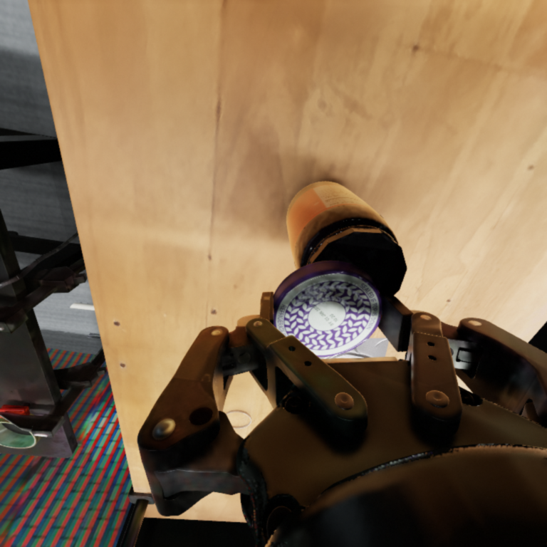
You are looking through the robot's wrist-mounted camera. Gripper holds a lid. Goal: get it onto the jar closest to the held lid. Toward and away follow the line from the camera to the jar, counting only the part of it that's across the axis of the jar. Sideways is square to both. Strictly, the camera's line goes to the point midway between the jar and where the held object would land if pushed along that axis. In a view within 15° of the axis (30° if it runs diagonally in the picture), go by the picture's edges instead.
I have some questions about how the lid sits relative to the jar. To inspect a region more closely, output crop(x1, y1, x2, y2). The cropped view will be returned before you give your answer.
crop(180, 160, 440, 420)
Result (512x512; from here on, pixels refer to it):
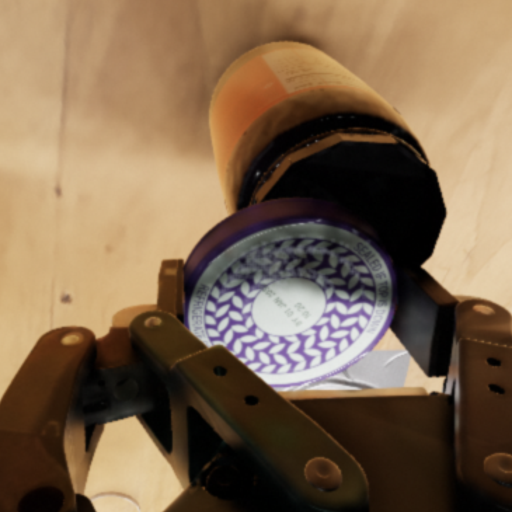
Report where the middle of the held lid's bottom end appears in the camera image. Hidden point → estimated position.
[283, 290]
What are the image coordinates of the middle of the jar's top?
[347, 230]
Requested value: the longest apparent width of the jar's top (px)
197
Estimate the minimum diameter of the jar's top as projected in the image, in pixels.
157
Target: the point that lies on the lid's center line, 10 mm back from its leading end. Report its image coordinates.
[289, 311]
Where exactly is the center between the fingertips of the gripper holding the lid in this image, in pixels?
[275, 274]
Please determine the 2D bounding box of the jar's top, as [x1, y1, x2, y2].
[253, 140, 446, 305]
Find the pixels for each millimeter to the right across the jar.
3.3
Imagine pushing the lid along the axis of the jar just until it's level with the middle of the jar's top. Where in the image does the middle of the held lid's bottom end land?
[279, 278]
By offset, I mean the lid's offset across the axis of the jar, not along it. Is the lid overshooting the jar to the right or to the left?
left
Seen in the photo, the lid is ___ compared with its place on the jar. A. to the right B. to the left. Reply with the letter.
B
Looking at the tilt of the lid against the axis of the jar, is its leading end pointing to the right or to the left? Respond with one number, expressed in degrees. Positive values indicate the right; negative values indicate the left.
-1
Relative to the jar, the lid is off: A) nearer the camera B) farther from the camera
B
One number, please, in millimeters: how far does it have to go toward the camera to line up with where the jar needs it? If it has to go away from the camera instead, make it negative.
+7.5 mm
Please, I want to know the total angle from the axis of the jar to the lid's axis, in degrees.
1
